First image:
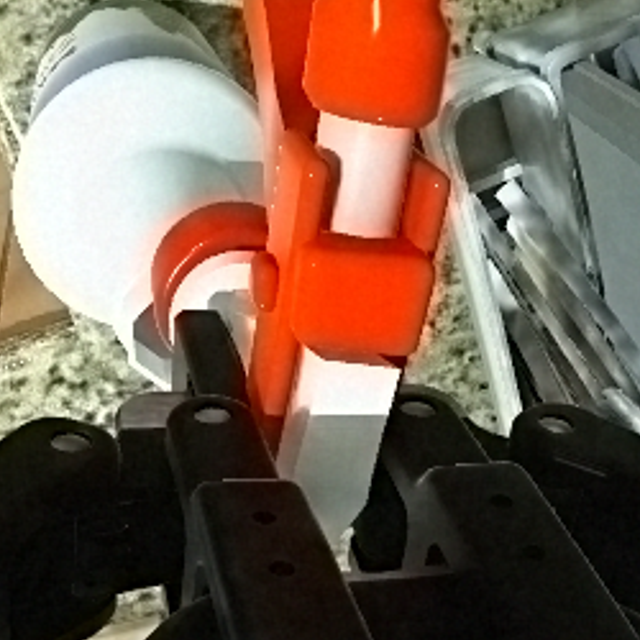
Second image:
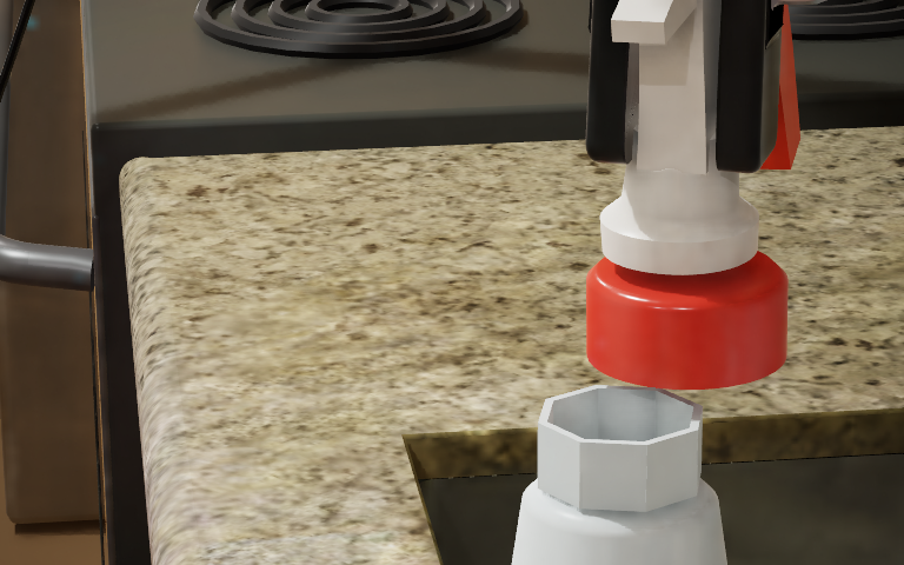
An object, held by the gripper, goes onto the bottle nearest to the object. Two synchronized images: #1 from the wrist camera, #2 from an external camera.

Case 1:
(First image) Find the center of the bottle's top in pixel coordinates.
(186, 337)
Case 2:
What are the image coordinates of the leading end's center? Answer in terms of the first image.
(229, 275)
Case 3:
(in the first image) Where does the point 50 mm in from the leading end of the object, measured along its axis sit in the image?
(271, 405)
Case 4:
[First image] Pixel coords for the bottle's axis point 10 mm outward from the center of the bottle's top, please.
(191, 359)
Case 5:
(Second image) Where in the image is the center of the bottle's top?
(621, 414)
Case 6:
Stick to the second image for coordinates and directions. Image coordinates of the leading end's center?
(686, 353)
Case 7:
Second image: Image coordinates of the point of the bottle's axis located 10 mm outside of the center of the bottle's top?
(621, 356)
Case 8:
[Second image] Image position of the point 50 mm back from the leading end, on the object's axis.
(688, 60)
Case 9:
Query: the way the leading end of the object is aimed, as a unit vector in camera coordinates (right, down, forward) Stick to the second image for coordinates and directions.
[0.02, 0.94, 0.34]
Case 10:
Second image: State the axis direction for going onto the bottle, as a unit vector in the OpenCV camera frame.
[0.01, 0.95, 0.32]
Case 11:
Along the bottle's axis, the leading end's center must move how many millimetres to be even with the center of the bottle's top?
5 mm
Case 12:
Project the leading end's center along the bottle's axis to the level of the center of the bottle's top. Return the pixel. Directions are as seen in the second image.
(686, 381)
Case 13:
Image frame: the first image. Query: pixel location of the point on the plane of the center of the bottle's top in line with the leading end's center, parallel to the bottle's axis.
(226, 266)
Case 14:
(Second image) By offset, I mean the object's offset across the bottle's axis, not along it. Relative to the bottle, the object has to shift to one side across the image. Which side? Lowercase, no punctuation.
left
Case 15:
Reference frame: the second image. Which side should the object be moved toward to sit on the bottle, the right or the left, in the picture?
left
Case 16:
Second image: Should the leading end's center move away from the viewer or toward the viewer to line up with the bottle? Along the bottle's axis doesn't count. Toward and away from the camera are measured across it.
toward
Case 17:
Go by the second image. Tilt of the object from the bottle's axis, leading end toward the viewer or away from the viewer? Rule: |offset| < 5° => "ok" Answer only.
ok
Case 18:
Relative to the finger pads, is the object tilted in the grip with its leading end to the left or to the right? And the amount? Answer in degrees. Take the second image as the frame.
right, 1°
